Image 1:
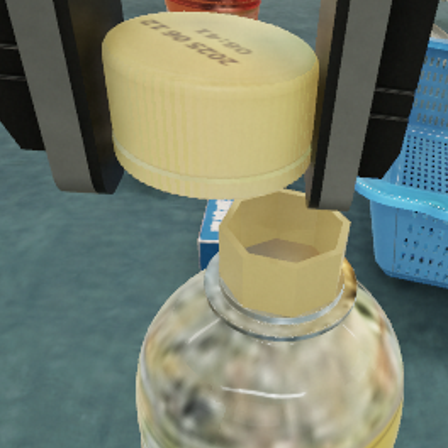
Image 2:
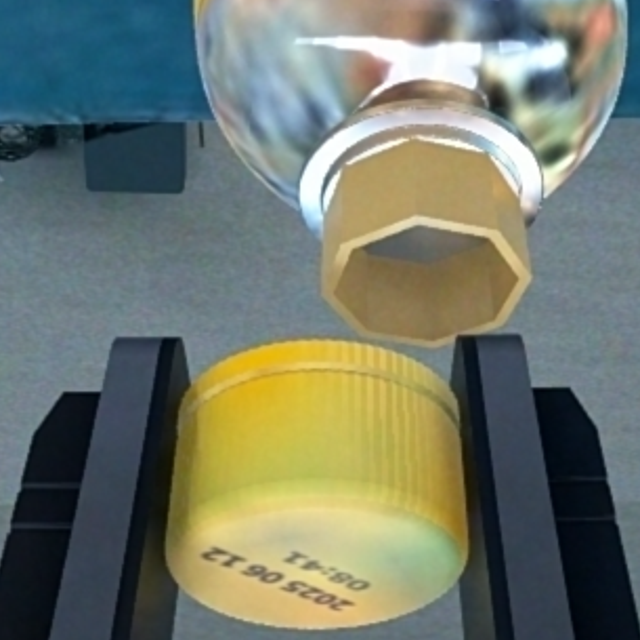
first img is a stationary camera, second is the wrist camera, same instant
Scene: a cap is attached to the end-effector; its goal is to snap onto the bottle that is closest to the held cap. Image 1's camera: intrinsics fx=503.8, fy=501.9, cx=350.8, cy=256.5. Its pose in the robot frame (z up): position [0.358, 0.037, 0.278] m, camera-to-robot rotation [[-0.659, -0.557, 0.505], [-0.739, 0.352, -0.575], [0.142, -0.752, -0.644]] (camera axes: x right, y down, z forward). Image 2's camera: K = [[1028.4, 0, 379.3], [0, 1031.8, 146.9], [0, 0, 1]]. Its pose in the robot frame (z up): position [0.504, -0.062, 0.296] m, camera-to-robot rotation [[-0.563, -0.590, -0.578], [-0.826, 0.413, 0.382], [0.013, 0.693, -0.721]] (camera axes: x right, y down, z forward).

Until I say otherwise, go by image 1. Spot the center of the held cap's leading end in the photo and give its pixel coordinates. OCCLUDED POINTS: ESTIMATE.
(217, 147)
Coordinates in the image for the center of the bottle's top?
(286, 224)
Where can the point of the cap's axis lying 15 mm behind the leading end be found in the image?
(215, 54)
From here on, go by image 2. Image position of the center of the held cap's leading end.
(320, 421)
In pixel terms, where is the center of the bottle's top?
(426, 286)
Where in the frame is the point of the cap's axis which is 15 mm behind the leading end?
(317, 554)
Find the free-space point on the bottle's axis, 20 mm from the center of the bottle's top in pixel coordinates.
(434, 435)
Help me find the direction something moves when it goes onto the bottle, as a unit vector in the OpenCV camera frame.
[-0.01, -0.69, 0.72]
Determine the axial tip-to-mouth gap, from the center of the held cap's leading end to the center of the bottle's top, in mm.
17.0 mm
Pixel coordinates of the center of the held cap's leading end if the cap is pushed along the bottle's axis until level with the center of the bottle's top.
(324, 298)
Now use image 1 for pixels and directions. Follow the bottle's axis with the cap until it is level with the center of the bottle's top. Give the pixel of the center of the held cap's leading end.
(220, 228)
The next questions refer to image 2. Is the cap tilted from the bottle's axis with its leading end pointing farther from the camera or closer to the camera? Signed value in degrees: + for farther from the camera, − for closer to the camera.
0
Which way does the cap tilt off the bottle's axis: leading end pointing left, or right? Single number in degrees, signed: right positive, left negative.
-1
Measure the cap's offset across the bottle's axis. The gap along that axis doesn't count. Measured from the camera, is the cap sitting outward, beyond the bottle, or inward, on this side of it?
Outward
